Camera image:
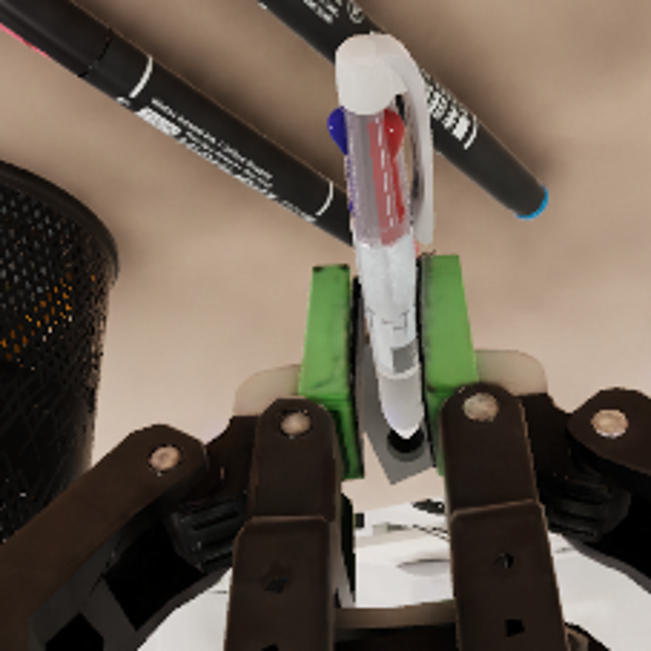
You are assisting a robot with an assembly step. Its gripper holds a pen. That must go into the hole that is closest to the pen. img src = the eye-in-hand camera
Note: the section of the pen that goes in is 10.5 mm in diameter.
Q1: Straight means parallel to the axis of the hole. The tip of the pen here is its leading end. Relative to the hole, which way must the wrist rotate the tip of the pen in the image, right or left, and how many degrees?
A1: Left, 2.8 degrees

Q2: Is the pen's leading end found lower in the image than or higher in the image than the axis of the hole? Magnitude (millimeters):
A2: Higher, 3 mm

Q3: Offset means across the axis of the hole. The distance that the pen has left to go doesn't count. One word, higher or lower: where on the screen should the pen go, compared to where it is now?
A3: lower

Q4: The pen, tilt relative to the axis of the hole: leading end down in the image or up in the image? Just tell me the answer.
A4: Down

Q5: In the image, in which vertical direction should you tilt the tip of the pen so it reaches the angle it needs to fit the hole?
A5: Up
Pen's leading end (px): (406, 432)
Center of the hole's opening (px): (406, 442)
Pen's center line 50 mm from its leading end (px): (397, 358)
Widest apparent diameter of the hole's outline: 41 px
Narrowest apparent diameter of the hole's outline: 39 px
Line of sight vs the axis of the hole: 7.5°
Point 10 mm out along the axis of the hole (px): (407, 447)

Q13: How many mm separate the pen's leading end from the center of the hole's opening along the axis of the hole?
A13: Can't tell exactly when looking along the axis: probably 0 to 6 mm. A look from the side would help.
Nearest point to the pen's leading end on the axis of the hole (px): (406, 443)
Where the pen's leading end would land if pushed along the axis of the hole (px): (406, 431)
